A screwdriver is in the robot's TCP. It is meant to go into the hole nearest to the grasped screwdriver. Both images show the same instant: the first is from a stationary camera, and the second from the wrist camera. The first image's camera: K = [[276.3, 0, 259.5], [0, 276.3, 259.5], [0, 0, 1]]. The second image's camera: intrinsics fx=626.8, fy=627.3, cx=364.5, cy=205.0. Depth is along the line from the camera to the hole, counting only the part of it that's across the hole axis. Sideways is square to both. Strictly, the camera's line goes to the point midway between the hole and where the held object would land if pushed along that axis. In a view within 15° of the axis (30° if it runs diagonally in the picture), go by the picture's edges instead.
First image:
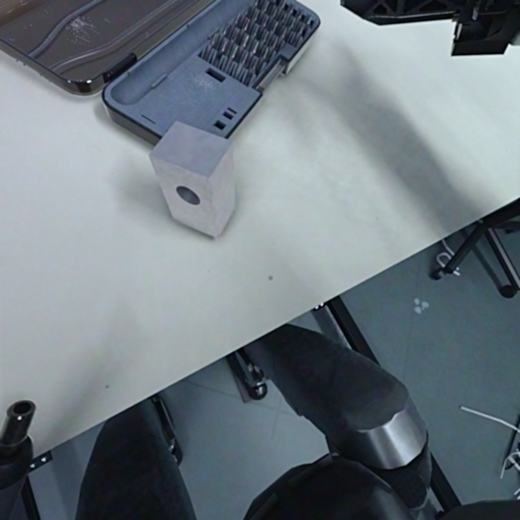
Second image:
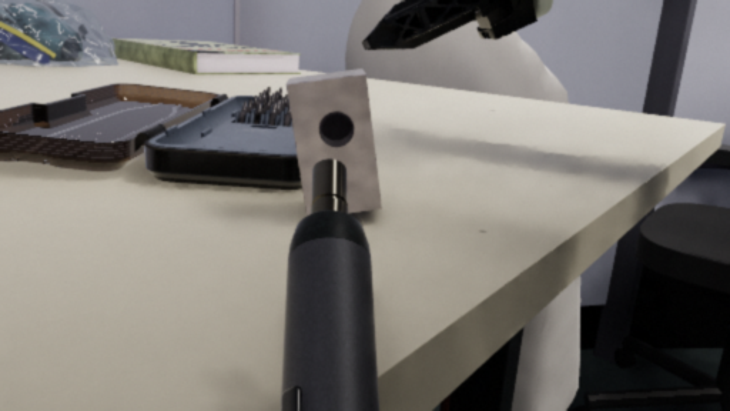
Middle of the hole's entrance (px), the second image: (336,129)
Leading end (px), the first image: (22,408)
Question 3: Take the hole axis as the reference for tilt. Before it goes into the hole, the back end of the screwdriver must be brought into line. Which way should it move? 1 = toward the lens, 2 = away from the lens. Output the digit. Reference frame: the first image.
1
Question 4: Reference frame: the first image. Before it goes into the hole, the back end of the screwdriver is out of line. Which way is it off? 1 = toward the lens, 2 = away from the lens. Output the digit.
2
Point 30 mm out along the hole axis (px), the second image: (338,144)
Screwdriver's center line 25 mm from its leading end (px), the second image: (329,263)
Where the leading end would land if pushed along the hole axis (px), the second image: (327,107)
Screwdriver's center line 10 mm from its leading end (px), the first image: (13,432)
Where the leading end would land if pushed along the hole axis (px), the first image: (180,182)
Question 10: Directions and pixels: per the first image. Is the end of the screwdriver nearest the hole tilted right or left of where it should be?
left
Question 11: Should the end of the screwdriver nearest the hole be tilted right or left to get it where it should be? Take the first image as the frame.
right
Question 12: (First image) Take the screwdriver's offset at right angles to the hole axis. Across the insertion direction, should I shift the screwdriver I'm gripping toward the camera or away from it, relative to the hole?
I should shift it away from the camera.
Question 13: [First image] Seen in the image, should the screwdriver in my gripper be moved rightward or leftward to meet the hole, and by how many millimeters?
Rightward, 6.3 mm
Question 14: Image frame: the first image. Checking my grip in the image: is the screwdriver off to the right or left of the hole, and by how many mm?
Left, 6.3 mm
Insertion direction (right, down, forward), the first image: [0.39, -0.83, 0.41]
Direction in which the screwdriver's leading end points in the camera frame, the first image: [0.43, -0.89, -0.17]
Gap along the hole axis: 101.8 mm
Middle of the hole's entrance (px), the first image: (188,195)
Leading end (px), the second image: (329,169)
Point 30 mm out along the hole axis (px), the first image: (155,244)
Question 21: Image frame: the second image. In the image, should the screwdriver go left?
No
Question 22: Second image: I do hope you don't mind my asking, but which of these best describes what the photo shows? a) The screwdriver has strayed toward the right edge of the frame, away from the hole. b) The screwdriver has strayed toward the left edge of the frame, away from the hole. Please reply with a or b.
b
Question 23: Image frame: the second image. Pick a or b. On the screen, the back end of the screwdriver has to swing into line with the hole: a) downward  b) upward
b
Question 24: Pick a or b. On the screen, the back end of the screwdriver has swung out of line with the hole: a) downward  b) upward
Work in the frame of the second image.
a
